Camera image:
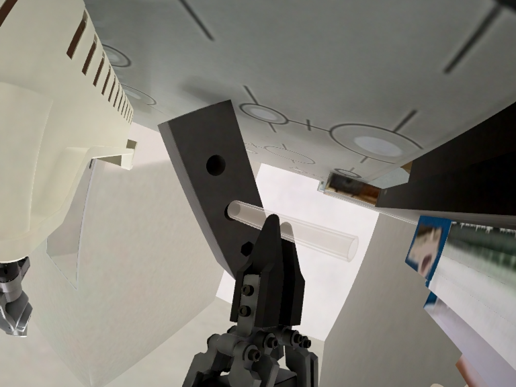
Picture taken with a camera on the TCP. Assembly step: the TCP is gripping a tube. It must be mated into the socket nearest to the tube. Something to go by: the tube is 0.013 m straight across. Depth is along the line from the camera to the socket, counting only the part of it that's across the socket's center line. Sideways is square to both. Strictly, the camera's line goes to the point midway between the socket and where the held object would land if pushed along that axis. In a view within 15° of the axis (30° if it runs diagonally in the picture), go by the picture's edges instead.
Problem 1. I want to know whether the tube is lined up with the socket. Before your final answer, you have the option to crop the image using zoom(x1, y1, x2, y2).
zoom(200, 160, 300, 260)
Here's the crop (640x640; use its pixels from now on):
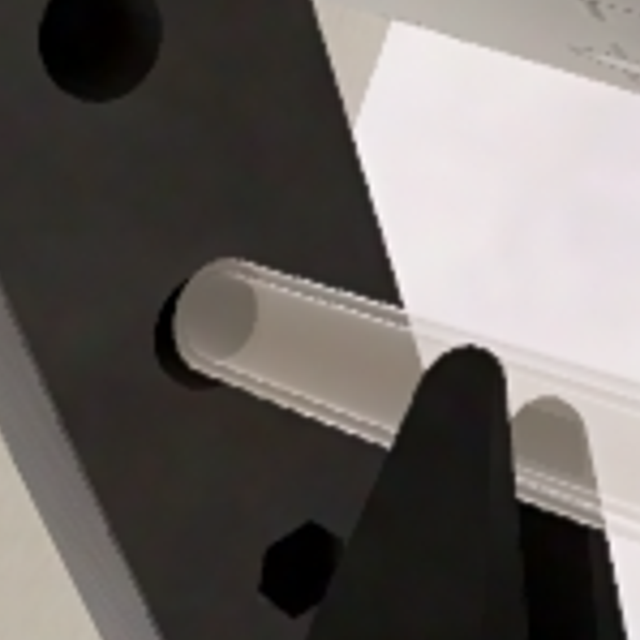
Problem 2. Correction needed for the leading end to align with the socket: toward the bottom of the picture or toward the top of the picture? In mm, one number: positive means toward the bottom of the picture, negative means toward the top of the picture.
+2
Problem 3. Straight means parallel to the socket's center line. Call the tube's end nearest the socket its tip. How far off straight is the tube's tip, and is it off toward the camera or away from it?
5°, toward the camera
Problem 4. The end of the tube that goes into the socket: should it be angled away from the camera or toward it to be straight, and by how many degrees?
Away from the camera, 5°
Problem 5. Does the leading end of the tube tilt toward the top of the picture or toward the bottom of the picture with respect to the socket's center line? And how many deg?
Down, 6°
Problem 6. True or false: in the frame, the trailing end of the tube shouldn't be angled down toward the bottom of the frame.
False
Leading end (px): (221, 316)
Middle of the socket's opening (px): (209, 330)
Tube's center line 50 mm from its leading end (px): (576, 440)
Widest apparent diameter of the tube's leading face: 116 px
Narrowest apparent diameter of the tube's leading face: 90 px
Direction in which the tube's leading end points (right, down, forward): [-0.68, -0.16, 0.72]
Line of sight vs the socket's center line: 34°
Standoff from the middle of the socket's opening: 2 mm
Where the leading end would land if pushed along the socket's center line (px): (213, 312)
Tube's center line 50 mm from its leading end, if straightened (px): (518, 480)
